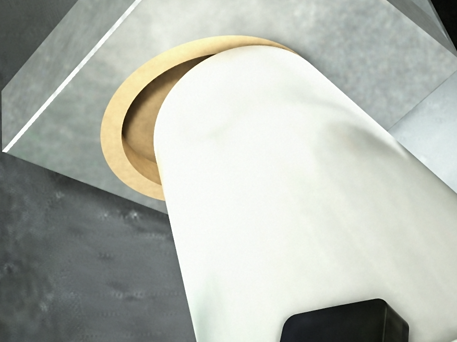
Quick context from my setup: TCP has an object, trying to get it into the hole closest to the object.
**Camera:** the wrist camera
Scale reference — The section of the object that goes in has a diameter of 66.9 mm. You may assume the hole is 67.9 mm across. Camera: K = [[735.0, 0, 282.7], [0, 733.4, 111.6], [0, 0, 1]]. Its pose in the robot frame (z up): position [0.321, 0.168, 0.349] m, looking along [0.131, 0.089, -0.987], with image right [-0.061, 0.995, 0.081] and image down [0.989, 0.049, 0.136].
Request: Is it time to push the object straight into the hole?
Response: No. Tilt the object's back end 6° left and 11° away from the camera, pivoting on its leading end. Shift the object 9.5 mm left and 2.7 mm away from the camera. Then slide it straight in.
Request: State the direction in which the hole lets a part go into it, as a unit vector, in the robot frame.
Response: [-0.55, -0.24, -0.80]
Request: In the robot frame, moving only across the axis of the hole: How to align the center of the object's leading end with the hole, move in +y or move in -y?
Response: -y
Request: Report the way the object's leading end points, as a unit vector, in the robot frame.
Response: [-0.35, -0.29, -0.89]
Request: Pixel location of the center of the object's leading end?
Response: (243, 126)
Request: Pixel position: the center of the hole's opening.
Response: (216, 127)
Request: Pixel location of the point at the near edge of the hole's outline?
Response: (192, 58)
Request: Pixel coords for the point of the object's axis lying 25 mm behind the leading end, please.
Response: (266, 164)
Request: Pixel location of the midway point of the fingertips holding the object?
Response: (360, 329)
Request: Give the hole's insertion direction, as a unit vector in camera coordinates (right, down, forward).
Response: [-0.27, -0.66, 0.70]
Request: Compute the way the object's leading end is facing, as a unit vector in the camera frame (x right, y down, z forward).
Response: [-0.34, -0.48, 0.81]
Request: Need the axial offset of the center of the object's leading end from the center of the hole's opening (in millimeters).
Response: 6.9 mm
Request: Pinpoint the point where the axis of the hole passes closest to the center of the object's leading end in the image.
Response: (220, 140)
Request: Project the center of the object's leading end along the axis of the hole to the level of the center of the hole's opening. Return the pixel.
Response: (239, 114)
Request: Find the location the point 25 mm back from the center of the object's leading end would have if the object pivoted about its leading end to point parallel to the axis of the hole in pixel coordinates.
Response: (261, 177)
